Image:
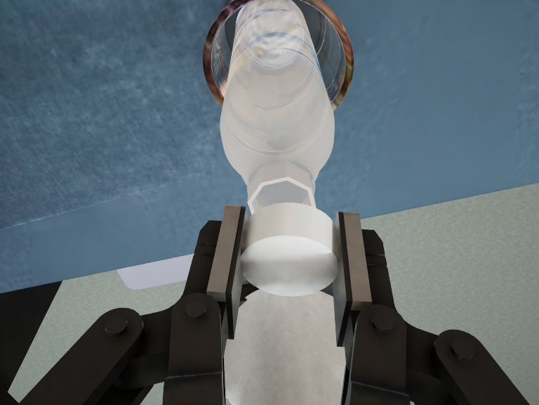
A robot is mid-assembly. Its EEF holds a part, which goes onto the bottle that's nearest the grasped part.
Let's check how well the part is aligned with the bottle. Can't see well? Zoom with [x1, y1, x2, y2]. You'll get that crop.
[200, 150, 390, 340]
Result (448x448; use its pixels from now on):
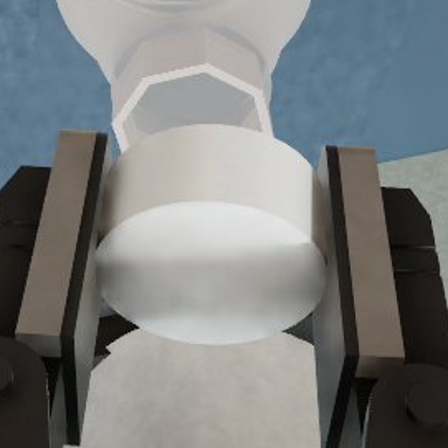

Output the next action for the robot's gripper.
Swing the part's back end 5 degrees right and 10 degrees towards the camera, pivoting on its leading end. Move the part 2 mm left and 2 mm away from the camera. Then push it straight on.
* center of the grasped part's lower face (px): (212, 201)
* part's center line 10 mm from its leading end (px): (210, 259)
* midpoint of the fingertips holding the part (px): (212, 216)
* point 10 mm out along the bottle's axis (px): (196, 172)
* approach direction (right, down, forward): [-0.01, -0.57, 0.82]
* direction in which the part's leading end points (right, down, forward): [0.07, -0.71, 0.70]
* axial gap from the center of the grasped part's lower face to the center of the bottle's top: 19 mm
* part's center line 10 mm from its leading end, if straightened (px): (216, 250)
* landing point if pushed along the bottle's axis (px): (206, 123)
